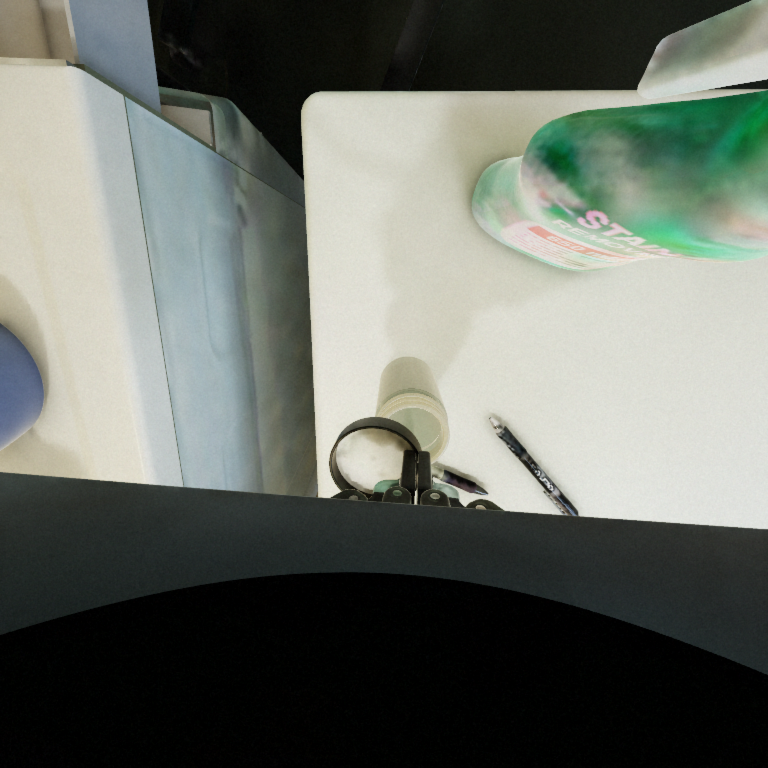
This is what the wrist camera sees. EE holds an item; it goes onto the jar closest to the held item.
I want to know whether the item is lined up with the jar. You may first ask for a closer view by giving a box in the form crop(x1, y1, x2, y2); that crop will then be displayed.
crop(240, 290, 460, 510)
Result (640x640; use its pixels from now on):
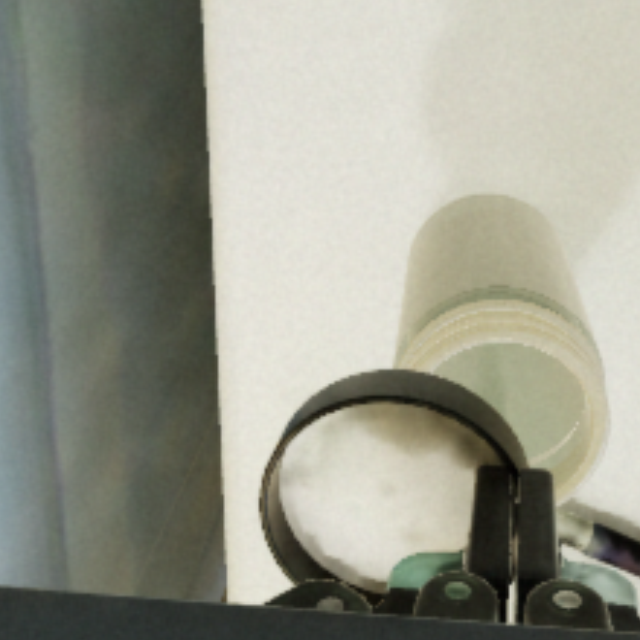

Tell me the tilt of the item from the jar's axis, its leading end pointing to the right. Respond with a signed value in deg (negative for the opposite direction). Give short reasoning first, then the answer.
Leading end at (401, 484)
10 mm back along its center line: (395, 510)
If it were straight, that would be at (399, 510)
The difference has a component of 4.2 px to the left
At about 5.27 px/mm, that's 4.2 / 5.27 = 0.8 mm
Its back end leans asin(0.8 / 10) = 5° that way, so its leading end points to the right
So: 5

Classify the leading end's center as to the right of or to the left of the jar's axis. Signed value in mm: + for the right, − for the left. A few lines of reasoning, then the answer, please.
Leading end at (401, 484), jar at (502, 429)
Gap along the axis ≈ 7.6 mm
Pushed straight on, it lands at (403, 465)
Its miss has a component of 99.1 px to the left
Scale that way ≈ 4.91 px/mm
Offset = 99.1 / 4.91 = 20.2 mm
So: -20.2

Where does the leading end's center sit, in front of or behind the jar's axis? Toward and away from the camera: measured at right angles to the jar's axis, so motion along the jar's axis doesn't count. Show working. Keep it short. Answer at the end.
Leading end at (401, 484), jar at (502, 429)
Gap along the axis ≈ 7.6 mm
Pushed straight on, it lands at (403, 465)
Its miss has a component of 36.1 px away from the viewer
Scale that way ≈ 4.41 px/mm
Offset = 36.1 / 4.41 = 8.2 mm
So: Behind

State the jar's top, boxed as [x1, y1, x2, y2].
[394, 329, 610, 522]

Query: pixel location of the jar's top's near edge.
(502, 327)

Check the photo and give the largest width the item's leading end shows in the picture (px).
260 px

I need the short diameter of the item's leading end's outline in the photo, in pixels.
222 px

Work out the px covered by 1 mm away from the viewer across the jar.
4.5

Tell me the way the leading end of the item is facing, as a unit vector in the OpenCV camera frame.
[0.11, -0.31, 0.94]

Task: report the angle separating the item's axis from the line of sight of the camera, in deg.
30°

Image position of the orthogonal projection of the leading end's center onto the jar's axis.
(504, 446)
